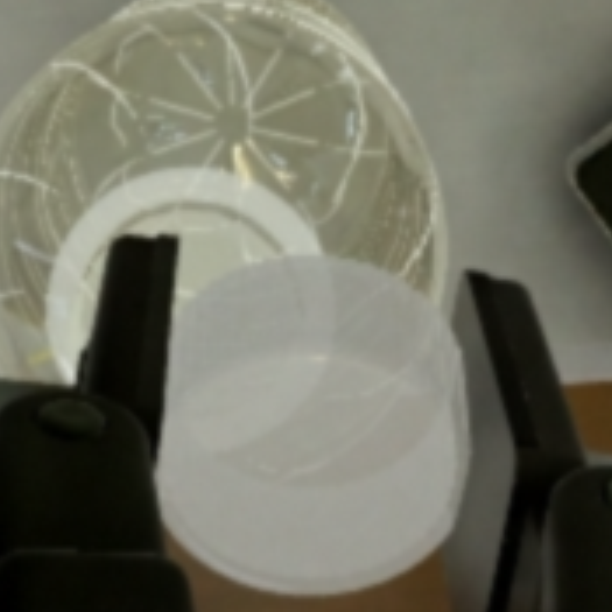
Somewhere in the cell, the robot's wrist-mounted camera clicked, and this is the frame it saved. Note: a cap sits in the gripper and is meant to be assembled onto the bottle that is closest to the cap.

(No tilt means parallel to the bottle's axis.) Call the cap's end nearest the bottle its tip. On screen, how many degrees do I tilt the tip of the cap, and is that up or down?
23°, down
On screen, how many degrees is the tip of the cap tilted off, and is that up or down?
23°, up
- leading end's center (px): x=308, y=381
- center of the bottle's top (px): x=183, y=342
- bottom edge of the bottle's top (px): x=184, y=458
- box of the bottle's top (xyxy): [67, 227, 299, 456]
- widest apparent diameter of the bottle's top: 234 px
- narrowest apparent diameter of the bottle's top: 228 px
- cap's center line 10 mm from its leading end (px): x=309, y=452
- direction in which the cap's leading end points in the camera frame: [0.01, -0.45, 0.89]
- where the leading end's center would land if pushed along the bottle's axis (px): x=306, y=340
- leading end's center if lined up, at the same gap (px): x=174, y=384
